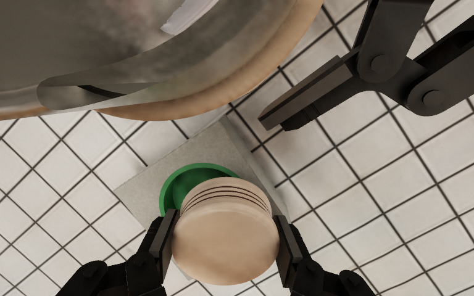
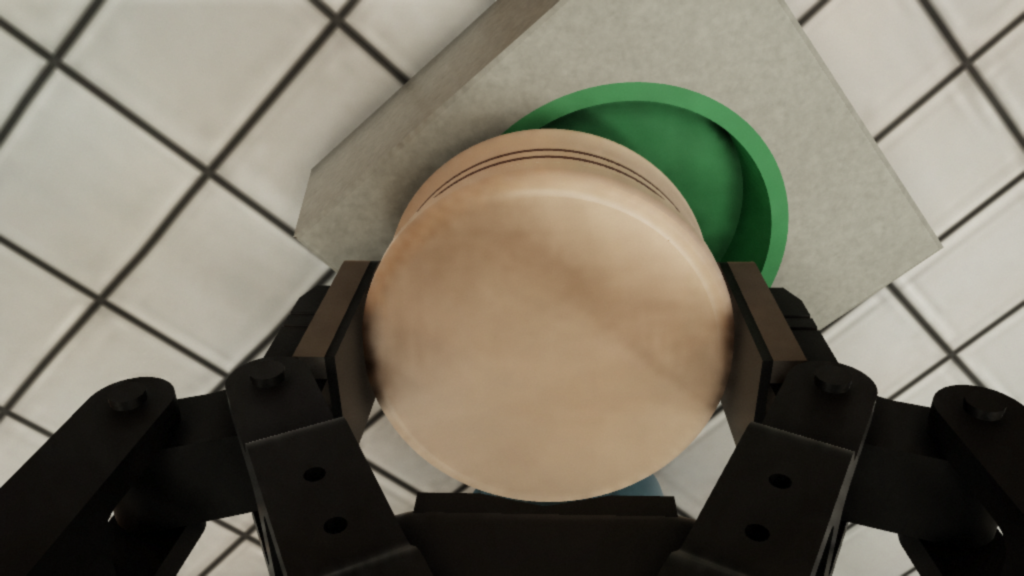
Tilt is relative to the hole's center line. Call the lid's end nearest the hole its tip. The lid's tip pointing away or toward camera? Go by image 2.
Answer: away

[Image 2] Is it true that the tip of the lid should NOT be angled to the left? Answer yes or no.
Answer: no

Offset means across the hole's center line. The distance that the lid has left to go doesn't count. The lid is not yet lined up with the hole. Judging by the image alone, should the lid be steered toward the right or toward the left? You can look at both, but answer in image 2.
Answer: Toward the right

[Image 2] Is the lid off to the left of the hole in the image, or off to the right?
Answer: It's off to the left.
